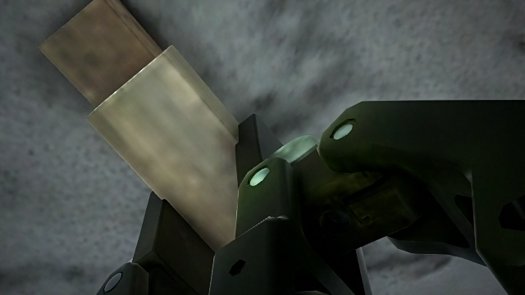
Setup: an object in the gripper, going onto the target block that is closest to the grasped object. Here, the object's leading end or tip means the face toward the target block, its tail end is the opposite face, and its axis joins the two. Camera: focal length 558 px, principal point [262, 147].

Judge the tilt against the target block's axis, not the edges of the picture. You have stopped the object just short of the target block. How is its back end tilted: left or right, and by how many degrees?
Left, 5°
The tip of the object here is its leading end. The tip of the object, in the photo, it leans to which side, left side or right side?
right
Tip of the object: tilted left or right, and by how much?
Right by 5°
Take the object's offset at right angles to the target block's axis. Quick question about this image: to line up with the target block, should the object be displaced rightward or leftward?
It should be displaced leftward.
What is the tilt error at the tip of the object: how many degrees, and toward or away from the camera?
4° away from the camera
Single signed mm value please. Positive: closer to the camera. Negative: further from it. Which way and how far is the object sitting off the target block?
-5
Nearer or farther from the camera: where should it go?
nearer
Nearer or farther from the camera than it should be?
farther
